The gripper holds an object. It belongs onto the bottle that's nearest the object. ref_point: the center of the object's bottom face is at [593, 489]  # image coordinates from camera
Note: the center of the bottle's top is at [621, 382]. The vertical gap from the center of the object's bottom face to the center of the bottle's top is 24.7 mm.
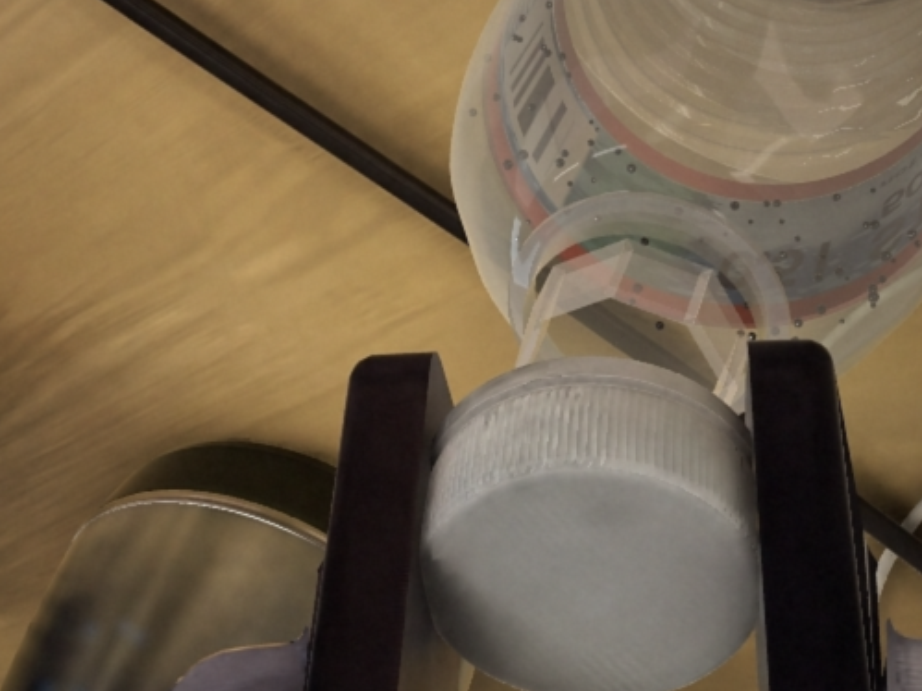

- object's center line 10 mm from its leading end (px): [589, 575]
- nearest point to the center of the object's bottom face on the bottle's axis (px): [558, 550]
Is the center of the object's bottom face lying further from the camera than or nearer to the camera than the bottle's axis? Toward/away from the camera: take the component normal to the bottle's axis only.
nearer
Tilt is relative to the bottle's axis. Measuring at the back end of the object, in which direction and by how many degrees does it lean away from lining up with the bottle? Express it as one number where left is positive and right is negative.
-12°
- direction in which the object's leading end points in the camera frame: [0.10, -0.63, 0.77]
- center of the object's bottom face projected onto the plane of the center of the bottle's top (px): [654, 321]
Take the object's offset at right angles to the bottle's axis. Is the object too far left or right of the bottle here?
right
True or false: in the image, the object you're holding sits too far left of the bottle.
False
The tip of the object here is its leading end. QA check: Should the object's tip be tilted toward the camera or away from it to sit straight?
The tip should be tilted 3° toward the camera.
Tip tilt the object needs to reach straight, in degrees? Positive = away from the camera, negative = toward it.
-3°
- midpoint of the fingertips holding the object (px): [596, 405]
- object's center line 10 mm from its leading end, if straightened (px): [562, 573]
